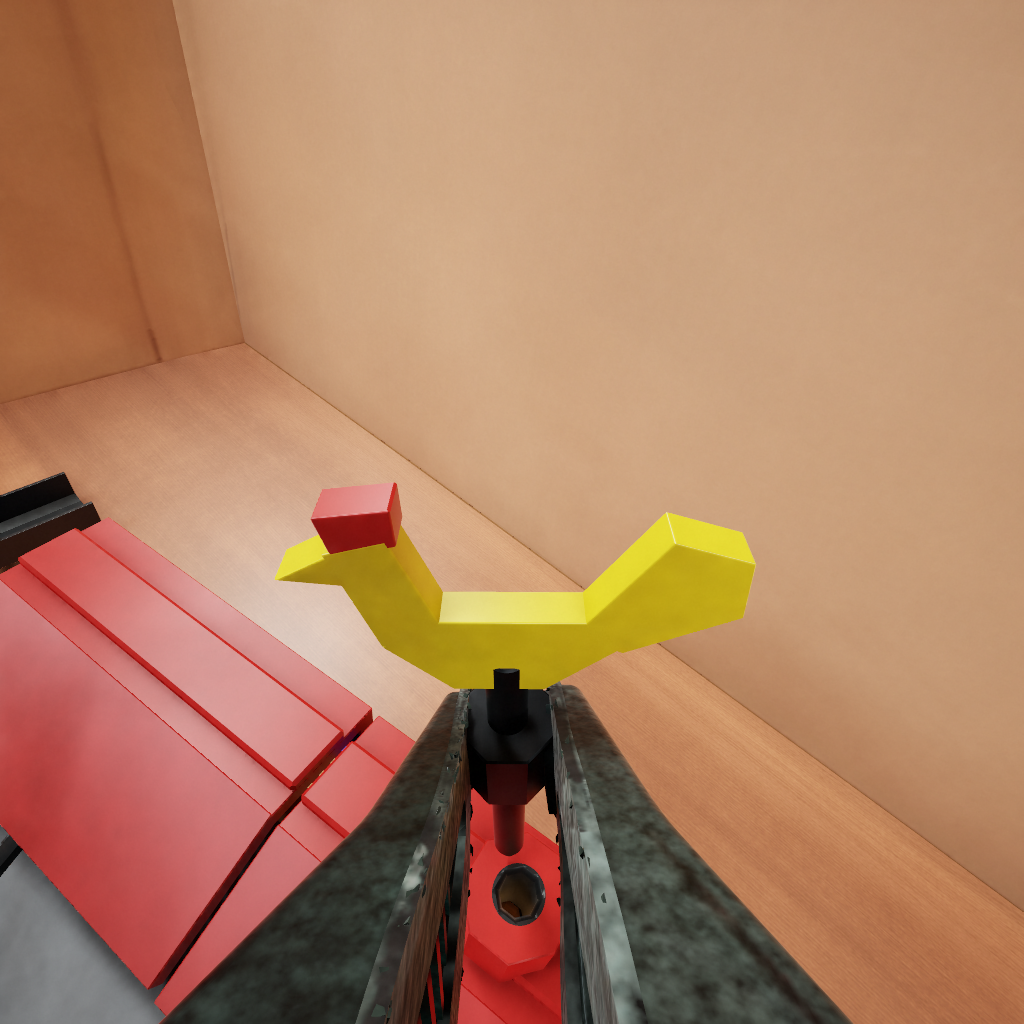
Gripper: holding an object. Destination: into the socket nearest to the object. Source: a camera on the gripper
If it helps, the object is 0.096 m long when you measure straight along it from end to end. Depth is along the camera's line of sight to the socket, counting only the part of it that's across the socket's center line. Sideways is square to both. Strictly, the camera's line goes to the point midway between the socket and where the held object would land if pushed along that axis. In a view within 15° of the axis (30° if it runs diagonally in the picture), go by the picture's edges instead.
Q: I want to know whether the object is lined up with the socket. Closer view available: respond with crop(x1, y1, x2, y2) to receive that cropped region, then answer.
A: crop(370, 750, 600, 980)
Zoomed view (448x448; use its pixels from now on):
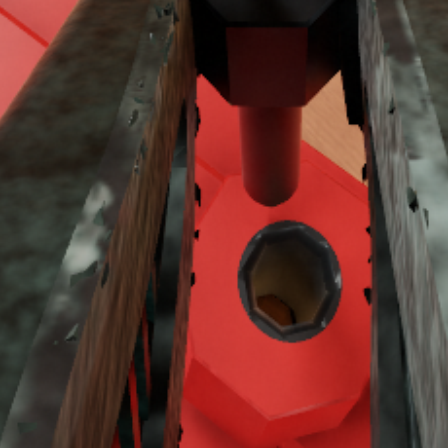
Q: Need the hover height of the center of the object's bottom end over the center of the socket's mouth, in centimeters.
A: 0.28
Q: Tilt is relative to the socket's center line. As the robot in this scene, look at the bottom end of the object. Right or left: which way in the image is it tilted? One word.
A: right
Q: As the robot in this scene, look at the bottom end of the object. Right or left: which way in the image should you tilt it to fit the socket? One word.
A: left
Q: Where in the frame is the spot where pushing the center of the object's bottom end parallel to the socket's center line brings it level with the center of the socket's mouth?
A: [268, 204]
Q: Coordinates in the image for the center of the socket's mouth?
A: [289, 279]
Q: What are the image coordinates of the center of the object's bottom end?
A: [271, 195]
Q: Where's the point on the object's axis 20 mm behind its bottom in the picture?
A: [270, 118]
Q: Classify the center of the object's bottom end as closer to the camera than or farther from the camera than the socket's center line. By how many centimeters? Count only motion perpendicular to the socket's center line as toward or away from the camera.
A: 0.55 cm farther
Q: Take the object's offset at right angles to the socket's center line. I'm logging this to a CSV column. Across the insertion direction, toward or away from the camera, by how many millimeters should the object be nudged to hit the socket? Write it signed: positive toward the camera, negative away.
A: 5.5
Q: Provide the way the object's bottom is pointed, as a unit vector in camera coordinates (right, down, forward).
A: [0.00, 0.75, 0.66]
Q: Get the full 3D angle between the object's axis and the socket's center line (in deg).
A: 7
